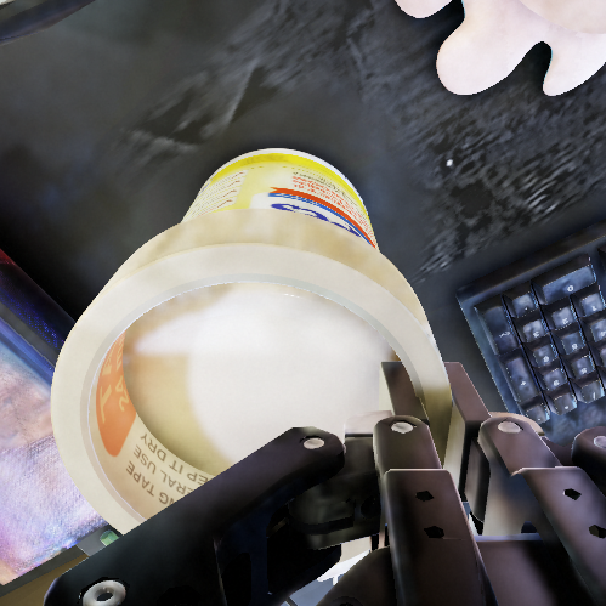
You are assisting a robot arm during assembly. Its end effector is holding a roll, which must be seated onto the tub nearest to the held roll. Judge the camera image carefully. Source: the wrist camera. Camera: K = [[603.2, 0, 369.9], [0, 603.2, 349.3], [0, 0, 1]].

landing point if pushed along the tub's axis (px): (267, 373)
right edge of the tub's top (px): (425, 462)
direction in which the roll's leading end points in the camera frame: [-0.08, -0.48, 0.88]
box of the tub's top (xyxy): [76, 289, 427, 570]
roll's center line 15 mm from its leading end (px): (263, 405)
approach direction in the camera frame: [-0.09, -0.48, 0.87]
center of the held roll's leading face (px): (267, 376)
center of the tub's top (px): (258, 448)
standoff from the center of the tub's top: 1.8 mm
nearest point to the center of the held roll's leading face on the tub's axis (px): (257, 452)
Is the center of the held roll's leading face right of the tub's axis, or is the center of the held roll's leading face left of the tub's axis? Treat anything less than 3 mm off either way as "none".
none
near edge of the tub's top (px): (276, 289)
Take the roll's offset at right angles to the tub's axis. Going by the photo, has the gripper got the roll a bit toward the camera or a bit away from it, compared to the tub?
A bit toward the camera, 27.2 mm.
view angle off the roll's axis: 31 degrees
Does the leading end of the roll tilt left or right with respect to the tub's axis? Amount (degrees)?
right, 1 degree
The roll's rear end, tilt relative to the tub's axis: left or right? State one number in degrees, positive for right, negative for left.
-1
